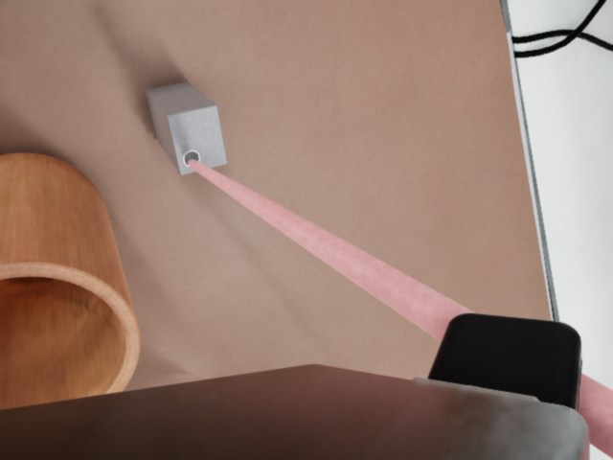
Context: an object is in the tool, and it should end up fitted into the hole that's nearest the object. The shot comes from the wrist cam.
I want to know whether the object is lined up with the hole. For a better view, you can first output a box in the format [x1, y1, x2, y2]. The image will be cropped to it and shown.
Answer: [150, 90, 250, 190]
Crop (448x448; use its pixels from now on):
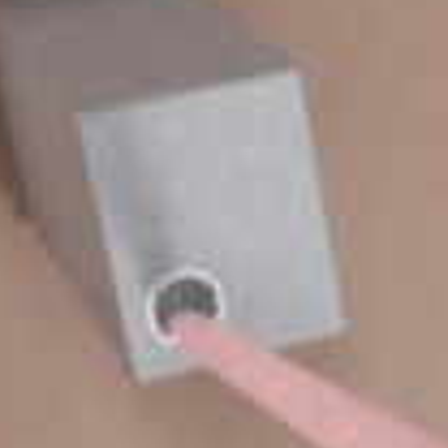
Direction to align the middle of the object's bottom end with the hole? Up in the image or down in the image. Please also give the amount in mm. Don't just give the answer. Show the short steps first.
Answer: Leading end at (181, 325), hole at (185, 308)
Gap along the axis ≈ 0.9 mm
Pushed straight in, it lands at (179, 322)
Its miss has a component of 13.1 px down in the image
Scale that way ≈ 8.81 px/mm
Offset = 13.1 / 8.81 = 1.5 mm
Final answer: 1.5 mm up
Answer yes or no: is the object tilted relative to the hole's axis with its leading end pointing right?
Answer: No
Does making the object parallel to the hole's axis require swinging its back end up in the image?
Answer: No
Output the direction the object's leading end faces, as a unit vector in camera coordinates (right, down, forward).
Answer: [-0.48, -0.29, 0.83]
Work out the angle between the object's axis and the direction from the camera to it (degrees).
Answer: 20
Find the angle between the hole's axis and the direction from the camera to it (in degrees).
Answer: 22
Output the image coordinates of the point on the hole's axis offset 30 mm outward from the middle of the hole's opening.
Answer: (258, 402)
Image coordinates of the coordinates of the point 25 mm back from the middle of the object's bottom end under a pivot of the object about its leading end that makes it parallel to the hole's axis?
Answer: (241, 403)
